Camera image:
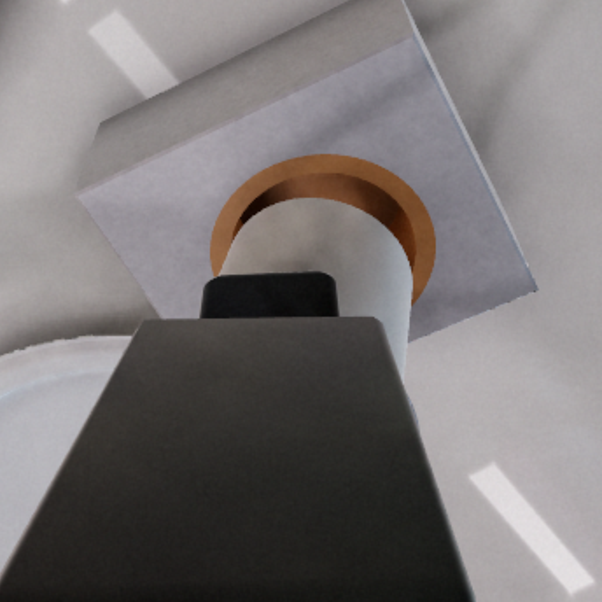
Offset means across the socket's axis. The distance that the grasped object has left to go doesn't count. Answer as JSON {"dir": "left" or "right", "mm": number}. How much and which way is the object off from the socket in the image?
{"dir": "left", "mm": 1.2}
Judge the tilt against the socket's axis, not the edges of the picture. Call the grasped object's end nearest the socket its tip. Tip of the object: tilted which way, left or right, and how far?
11° to the right
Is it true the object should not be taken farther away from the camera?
No
